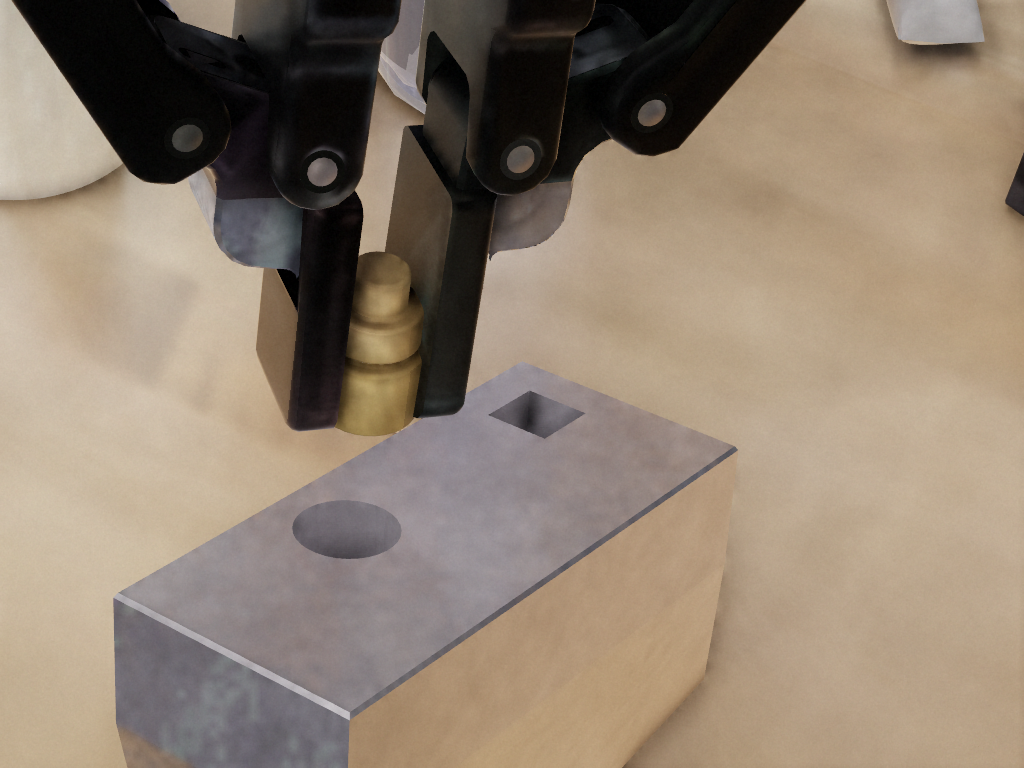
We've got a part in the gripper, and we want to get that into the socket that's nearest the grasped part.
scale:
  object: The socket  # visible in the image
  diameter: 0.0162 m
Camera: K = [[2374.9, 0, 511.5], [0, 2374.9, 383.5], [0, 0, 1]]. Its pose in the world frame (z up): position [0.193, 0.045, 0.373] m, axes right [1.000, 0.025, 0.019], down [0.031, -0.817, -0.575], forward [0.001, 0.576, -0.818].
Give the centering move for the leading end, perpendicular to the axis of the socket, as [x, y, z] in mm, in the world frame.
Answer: [-1.9, -1.4, 0.8]
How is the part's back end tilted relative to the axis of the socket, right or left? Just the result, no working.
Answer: Right
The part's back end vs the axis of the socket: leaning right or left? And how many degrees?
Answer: Right, 4°
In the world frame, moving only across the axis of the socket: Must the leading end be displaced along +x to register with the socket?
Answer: No
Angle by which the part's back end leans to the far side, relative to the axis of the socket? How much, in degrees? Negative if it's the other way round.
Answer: -11
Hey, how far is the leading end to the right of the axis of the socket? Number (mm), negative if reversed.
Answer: +2.0
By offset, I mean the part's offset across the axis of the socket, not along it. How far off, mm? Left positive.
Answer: -2.0 mm
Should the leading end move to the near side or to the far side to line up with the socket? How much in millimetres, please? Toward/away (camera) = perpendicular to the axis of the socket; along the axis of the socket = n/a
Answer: Near side, 1.5 mm
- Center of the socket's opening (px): (346, 528)
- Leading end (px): (365, 402)
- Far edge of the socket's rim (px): (348, 500)
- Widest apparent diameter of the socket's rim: 110 px
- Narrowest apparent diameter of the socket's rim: 59 px
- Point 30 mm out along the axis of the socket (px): (352, 347)
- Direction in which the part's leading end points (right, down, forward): [-0.14, 0.76, 0.63]
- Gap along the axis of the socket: 20.4 mm
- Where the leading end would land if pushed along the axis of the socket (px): (360, 523)
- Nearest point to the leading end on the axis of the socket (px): (350, 407)
